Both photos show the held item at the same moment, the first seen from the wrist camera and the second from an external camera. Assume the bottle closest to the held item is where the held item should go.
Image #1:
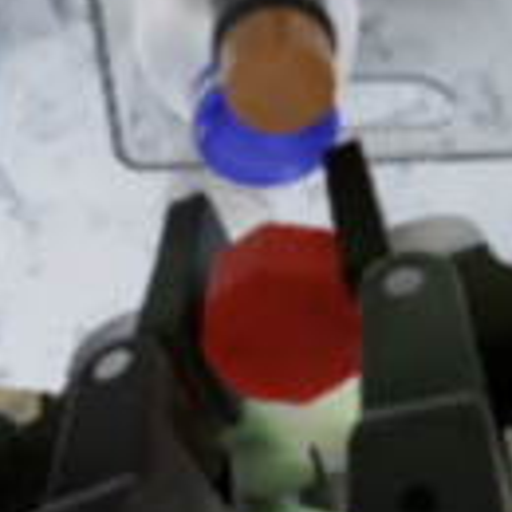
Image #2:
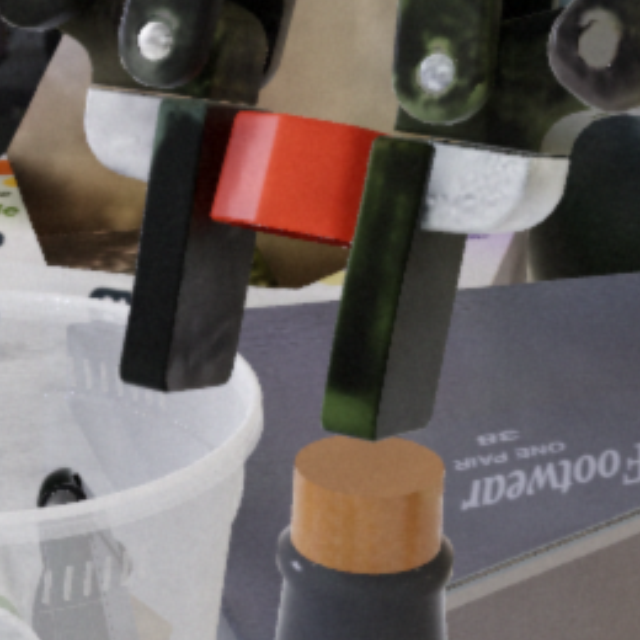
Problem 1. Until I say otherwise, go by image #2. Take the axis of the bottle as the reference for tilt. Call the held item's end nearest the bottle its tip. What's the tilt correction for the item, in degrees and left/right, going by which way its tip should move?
9° right
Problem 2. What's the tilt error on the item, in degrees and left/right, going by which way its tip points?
9° left
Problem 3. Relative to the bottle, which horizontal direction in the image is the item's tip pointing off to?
Left
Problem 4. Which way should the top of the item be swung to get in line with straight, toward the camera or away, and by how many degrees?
Toward the camera, 22°
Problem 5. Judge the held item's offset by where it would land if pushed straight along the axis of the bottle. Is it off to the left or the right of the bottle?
left
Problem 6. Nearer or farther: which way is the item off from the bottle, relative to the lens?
Nearer
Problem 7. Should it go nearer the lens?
No
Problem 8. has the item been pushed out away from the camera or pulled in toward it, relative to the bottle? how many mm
pulled in toward the camera, 7 mm
